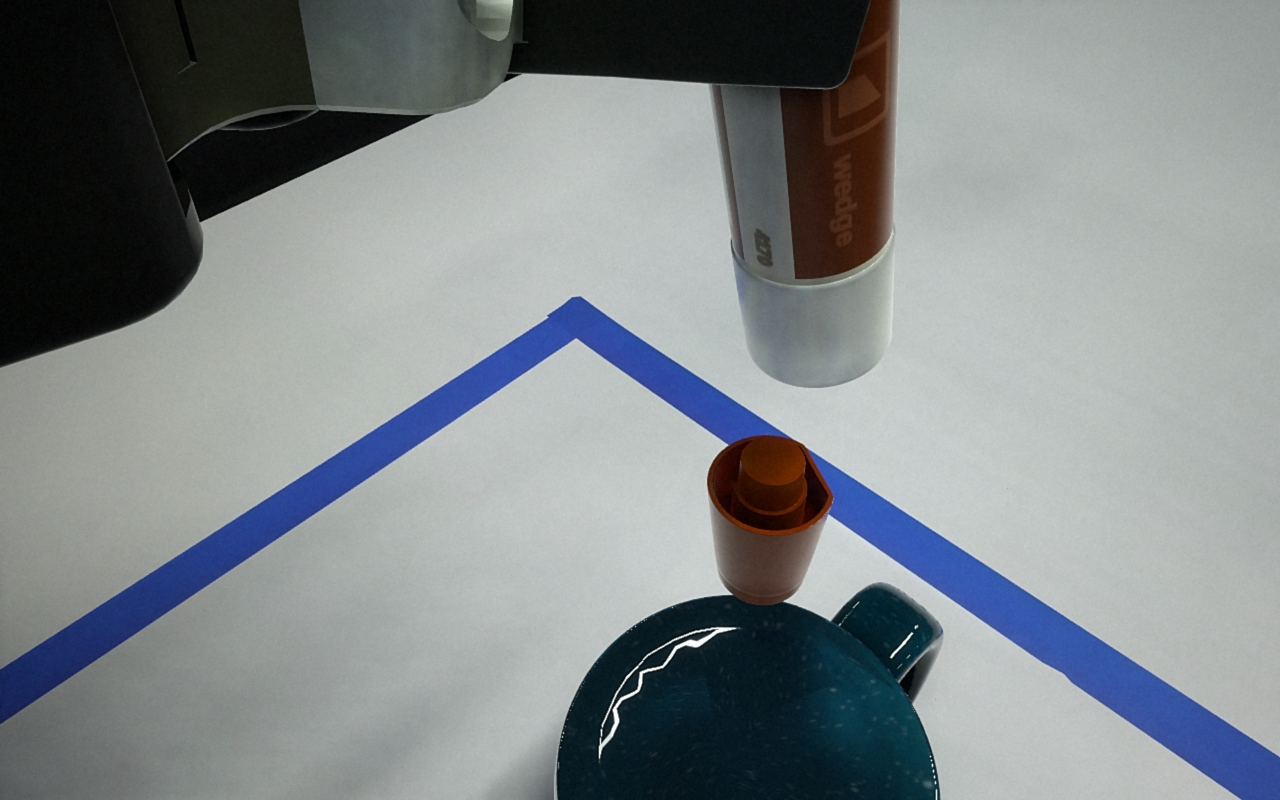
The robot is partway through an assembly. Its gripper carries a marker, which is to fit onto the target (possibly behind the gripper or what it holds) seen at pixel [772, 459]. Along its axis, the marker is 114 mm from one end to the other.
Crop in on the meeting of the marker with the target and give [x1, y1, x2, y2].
[640, 0, 1190, 550]
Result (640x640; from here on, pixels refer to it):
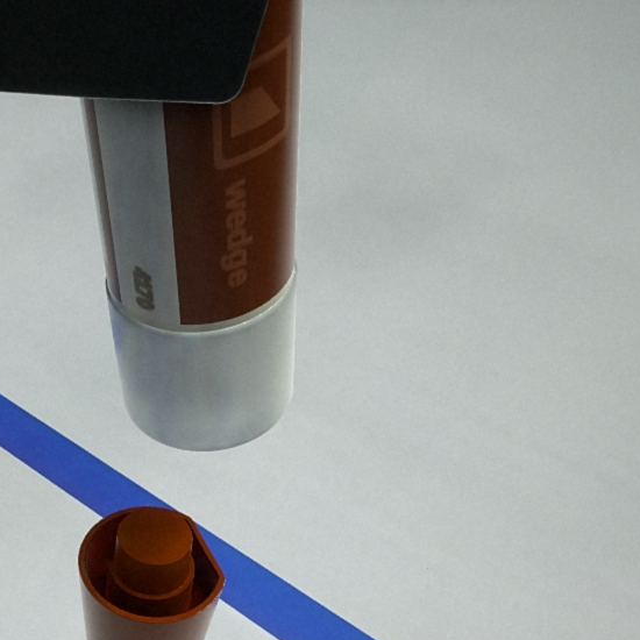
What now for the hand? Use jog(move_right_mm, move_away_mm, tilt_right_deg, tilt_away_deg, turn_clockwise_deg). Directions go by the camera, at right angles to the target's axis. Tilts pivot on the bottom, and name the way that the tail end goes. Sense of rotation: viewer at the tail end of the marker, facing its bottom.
jog(-3.6, -1.9, 8, 5, 0)
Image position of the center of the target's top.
(154, 535)
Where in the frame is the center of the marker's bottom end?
(206, 389)
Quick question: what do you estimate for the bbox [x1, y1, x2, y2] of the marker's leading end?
[122, 331, 292, 452]
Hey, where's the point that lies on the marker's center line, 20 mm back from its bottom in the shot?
(197, 239)
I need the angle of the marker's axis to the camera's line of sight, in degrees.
44
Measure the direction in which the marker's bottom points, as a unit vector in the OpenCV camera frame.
[0.20, 0.63, 0.75]
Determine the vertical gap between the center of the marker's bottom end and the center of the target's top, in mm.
23.0
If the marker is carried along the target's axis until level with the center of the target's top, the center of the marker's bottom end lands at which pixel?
(185, 527)
